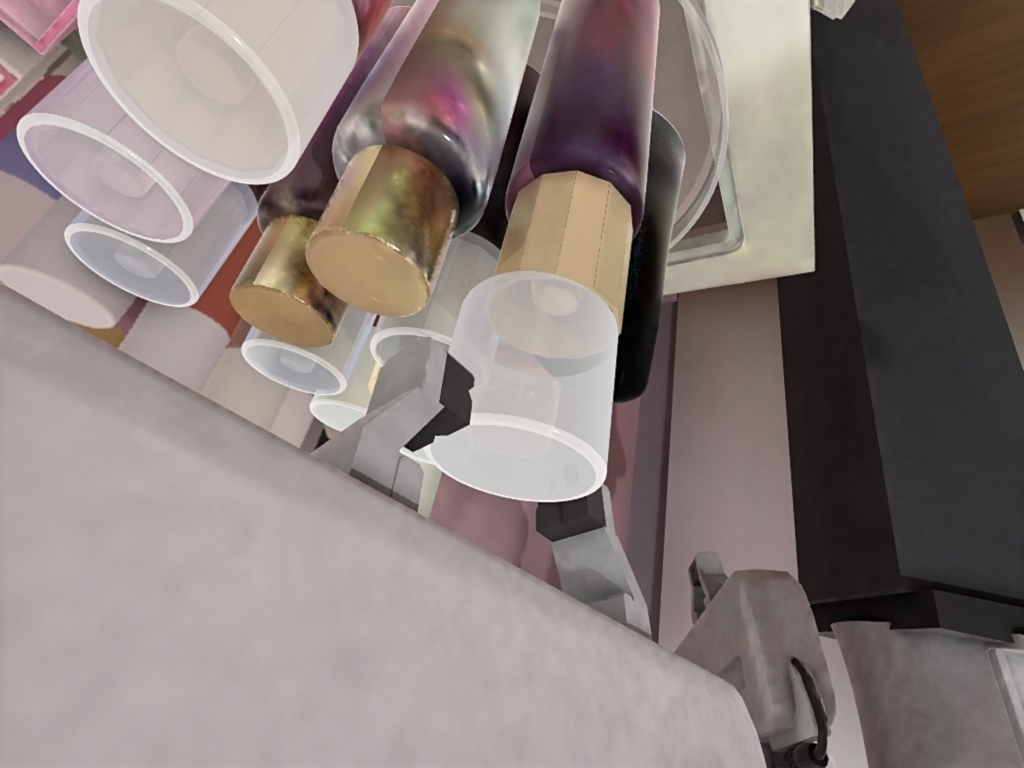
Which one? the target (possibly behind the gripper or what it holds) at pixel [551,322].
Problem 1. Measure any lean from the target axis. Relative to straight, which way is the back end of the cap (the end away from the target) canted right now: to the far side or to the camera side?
Camera side
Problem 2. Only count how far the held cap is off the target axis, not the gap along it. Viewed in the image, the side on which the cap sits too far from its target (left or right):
Left
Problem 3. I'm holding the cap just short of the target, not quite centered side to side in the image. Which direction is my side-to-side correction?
Rightward.
